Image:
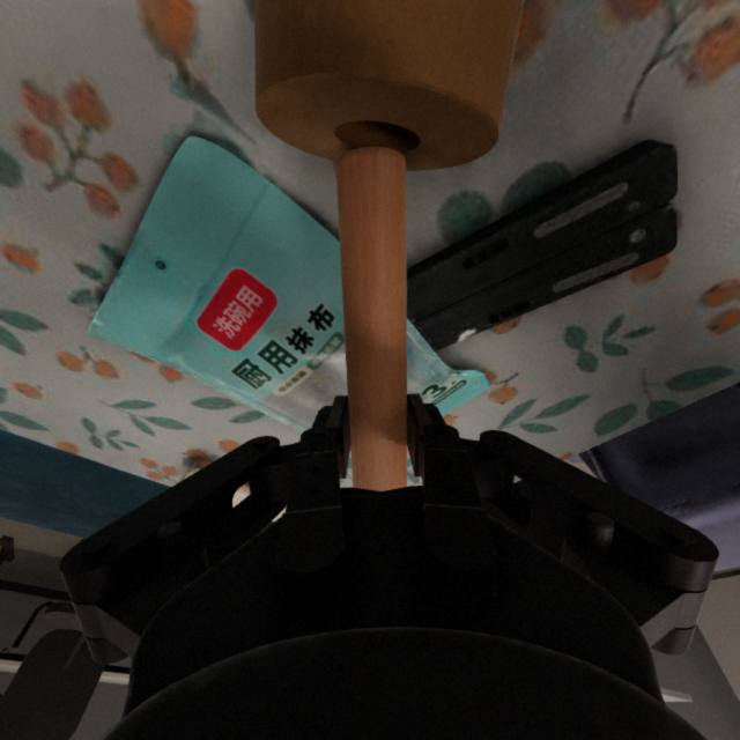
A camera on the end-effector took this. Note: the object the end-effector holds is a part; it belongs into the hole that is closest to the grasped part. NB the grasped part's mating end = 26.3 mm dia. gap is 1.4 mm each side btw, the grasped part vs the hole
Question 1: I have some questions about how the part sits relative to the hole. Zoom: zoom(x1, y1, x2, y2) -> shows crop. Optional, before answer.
zoom(190, 0, 580, 390)
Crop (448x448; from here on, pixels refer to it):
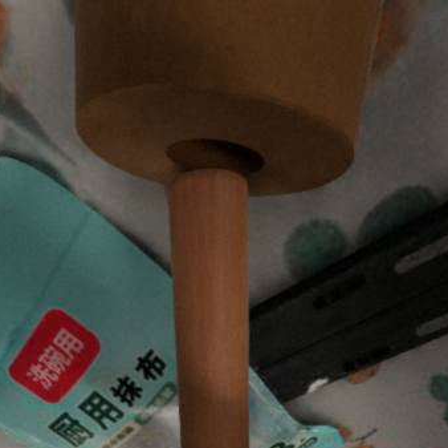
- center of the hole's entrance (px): (215, 159)
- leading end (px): (207, 180)
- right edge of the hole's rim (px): (264, 165)
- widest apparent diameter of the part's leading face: 78 px
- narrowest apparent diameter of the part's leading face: 25 px
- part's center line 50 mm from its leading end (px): (211, 338)
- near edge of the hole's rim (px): (217, 139)
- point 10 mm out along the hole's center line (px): (211, 197)
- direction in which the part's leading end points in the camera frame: [-0.03, -0.95, -0.30]
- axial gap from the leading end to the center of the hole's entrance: 2.9 mm
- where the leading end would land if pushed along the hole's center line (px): (208, 169)
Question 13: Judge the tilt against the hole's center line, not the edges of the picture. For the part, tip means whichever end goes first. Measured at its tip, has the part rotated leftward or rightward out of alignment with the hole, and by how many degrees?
Leftward, 7.6°
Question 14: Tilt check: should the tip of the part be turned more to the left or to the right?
right
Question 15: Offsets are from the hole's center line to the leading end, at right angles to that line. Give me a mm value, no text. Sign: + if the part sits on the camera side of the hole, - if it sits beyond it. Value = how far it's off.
-10.0
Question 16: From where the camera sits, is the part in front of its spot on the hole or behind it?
behind
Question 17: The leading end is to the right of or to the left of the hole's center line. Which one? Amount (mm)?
left, 1.9 mm
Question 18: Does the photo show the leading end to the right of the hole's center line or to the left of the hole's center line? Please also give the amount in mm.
left, 1.9 mm
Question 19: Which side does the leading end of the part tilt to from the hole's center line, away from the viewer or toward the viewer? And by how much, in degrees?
away, 1.0°
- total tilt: 7.6°
